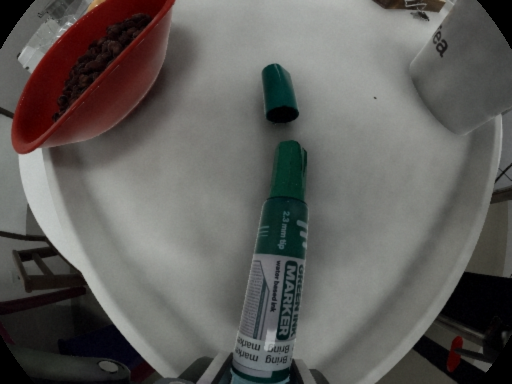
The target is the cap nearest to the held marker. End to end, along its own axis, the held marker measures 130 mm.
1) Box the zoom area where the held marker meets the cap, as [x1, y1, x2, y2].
[160, 40, 380, 260]
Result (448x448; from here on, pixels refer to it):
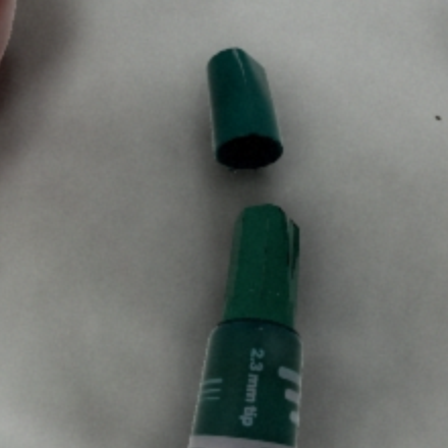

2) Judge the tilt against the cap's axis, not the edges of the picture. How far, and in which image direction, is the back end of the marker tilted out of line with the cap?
10° to the left

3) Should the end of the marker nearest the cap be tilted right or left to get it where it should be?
left

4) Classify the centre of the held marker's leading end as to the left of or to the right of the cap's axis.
Right

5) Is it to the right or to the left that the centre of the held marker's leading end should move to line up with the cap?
Left

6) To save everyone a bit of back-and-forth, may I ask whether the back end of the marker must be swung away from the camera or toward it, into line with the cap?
Away

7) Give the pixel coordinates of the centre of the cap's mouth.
(248, 153)

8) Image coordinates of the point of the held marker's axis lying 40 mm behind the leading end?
(250, 389)

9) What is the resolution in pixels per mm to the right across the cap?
3.9

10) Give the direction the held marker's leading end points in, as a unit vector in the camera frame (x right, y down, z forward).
[0.16, -0.91, 0.39]

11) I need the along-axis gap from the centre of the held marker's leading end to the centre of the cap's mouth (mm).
20 mm
